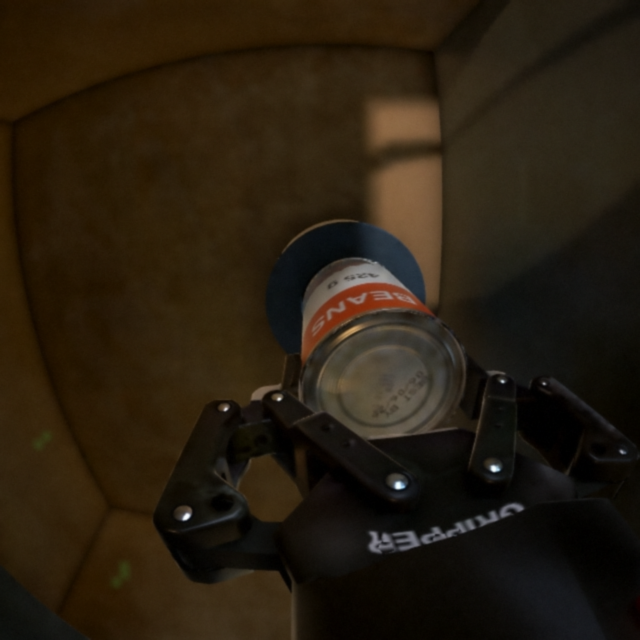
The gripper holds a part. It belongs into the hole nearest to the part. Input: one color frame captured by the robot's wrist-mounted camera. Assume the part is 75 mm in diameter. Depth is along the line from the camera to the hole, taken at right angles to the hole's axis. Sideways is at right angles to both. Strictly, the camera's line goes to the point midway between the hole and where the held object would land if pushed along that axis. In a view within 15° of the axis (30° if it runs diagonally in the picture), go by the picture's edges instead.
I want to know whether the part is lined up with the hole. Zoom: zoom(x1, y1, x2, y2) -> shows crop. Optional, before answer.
zoom(220, 160, 490, 430)
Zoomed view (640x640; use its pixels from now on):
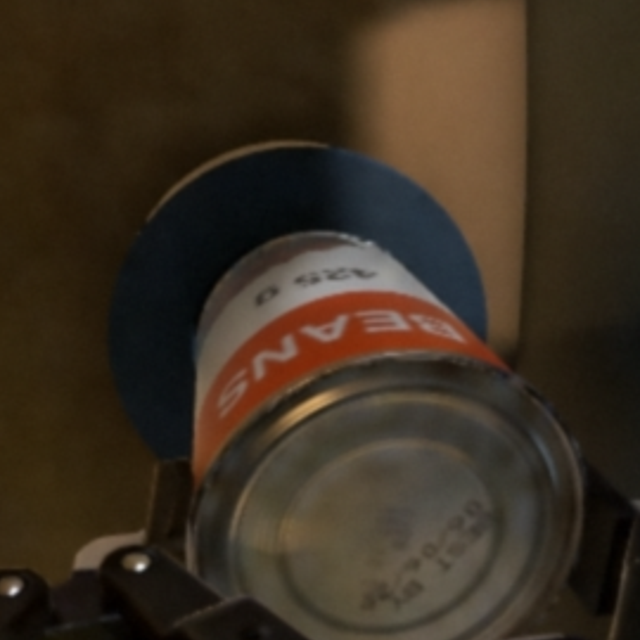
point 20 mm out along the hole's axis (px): [309, 360]
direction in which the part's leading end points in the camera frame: [-0.03, -0.35, 0.94]
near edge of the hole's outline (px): [259, 241]
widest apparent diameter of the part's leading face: 242 px
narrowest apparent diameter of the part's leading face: 227 px
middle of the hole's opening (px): [302, 342]

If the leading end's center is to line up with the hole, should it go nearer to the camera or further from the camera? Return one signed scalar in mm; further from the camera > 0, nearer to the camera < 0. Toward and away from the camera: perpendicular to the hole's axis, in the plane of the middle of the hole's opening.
4.1
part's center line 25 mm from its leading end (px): [329, 380]
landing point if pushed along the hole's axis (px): [307, 327]

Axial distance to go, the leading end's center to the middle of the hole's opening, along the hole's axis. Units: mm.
Hard to tell from this far: about 7 to 35 mm. A closer look would settle it.

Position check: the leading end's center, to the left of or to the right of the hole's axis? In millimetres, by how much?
3.4 mm right

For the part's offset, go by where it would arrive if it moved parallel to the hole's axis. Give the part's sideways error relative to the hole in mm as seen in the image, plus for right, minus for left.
+3.4 mm

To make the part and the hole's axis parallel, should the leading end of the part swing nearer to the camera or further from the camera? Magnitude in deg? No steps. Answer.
1° further
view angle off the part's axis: 20°
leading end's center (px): [318, 351]
